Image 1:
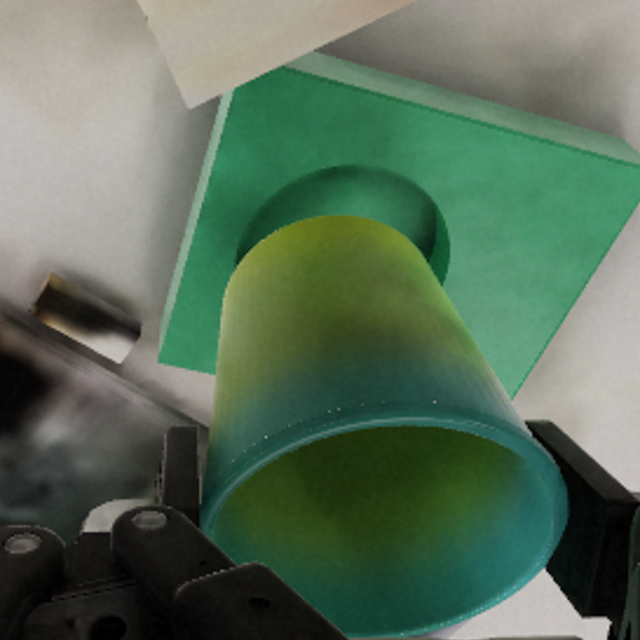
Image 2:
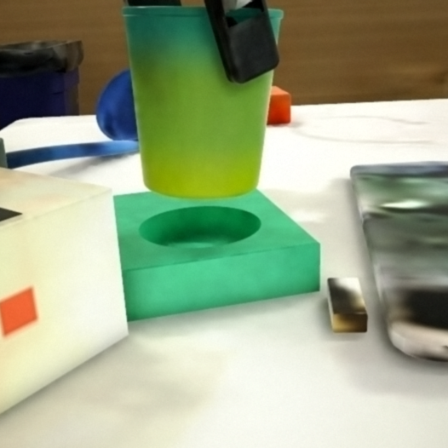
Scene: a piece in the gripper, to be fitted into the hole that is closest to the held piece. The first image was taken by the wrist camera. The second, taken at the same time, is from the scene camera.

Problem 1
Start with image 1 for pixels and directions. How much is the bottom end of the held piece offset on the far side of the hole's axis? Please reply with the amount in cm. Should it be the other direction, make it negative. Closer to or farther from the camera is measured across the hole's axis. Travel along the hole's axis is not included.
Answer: -0.38
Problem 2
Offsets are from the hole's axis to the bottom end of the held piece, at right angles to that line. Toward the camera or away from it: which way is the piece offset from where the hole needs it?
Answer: Toward
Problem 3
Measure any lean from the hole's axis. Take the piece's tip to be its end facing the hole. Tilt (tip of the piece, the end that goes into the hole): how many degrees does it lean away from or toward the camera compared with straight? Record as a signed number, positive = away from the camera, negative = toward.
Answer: -5°
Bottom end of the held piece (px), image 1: [325, 303]
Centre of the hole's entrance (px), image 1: [341, 268]
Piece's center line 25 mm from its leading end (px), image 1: [339, 367]
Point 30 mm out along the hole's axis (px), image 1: [358, 328]
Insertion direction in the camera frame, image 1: [0.01, -0.62, 0.78]
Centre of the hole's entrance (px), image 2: [199, 225]
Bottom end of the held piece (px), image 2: [201, 186]
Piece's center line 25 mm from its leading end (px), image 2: [201, 130]
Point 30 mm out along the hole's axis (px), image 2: [195, 163]
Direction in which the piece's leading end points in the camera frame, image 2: [-0.02, 0.95, 0.32]
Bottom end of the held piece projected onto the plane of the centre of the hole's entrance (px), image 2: [203, 230]
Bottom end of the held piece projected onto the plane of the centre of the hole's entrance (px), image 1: [316, 263]
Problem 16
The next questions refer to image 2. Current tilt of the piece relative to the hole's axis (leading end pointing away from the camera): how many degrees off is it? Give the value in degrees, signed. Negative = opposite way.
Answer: -3
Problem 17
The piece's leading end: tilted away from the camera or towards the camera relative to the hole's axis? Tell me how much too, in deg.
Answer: 3° towards
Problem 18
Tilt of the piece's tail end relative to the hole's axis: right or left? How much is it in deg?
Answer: 4° right
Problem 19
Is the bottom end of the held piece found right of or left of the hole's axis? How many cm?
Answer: 0.16 cm right
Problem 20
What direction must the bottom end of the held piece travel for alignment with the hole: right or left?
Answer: Left
